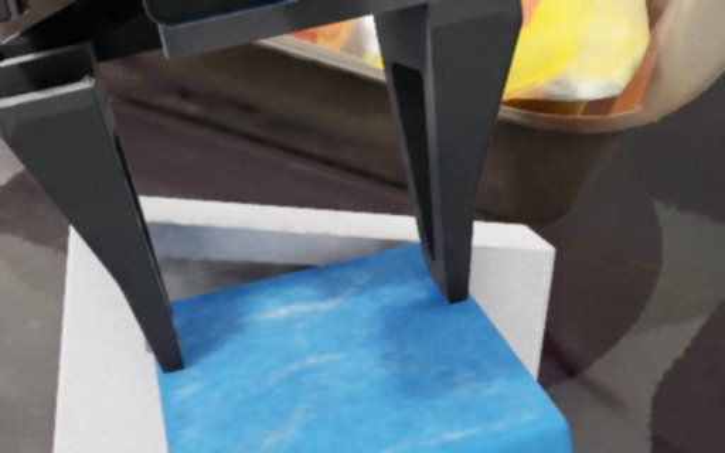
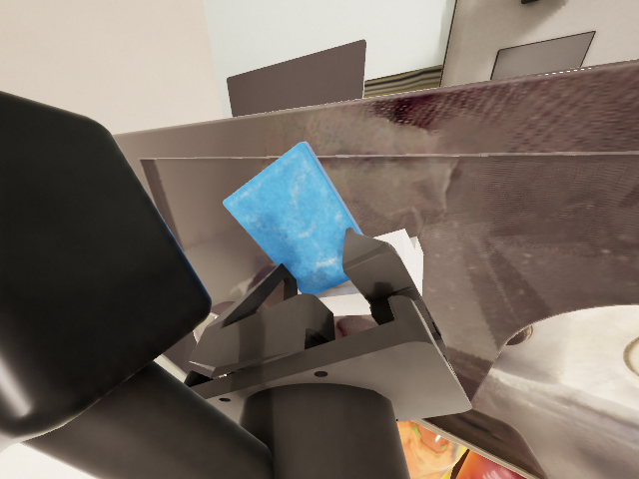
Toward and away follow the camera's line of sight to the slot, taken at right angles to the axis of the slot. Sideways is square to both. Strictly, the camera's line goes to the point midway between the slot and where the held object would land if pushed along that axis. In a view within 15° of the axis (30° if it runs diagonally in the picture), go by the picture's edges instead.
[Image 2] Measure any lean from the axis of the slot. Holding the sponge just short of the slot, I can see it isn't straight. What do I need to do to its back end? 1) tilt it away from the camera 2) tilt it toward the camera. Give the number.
2

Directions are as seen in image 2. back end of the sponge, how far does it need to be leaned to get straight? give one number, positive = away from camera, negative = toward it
-4.5°

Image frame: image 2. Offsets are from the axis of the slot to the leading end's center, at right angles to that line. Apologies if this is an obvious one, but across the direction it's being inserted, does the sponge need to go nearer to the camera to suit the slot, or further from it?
further

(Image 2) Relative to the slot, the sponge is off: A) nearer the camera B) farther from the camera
A

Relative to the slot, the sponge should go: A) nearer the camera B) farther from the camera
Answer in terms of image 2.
B

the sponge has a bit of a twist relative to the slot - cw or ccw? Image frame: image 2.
ccw

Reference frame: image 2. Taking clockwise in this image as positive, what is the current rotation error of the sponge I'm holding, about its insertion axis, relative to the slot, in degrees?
-17.7°
